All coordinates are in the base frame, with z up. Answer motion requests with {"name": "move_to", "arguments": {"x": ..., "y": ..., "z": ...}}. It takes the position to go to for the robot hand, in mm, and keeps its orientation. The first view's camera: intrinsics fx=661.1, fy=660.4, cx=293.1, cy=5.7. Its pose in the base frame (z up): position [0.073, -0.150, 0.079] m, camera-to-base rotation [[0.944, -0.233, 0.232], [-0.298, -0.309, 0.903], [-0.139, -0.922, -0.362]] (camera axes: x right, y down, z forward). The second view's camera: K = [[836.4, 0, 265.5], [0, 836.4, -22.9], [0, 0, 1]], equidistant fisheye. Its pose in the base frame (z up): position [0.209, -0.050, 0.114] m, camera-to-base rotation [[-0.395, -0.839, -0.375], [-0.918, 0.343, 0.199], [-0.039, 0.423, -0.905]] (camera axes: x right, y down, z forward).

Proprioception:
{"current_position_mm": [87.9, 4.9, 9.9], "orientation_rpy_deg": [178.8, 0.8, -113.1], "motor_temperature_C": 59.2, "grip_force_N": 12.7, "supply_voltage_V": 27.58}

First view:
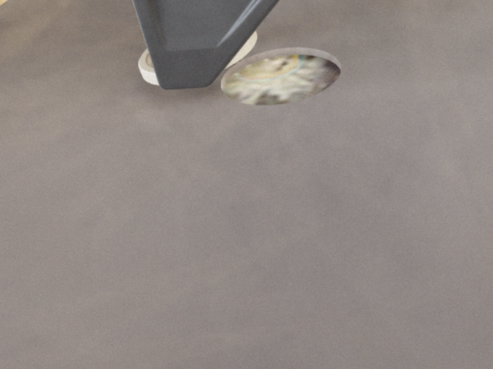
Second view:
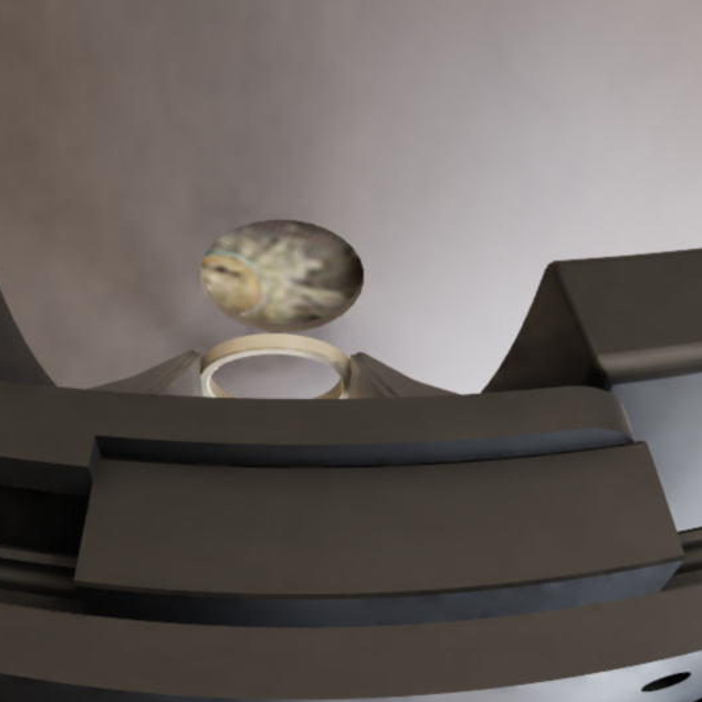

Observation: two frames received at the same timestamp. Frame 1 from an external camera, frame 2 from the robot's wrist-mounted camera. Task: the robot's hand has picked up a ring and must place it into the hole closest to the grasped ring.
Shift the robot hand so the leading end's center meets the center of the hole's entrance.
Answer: {"name": "move_to", "arguments": {"x": 105.8, "y": -3.7, "z": 2.8}}
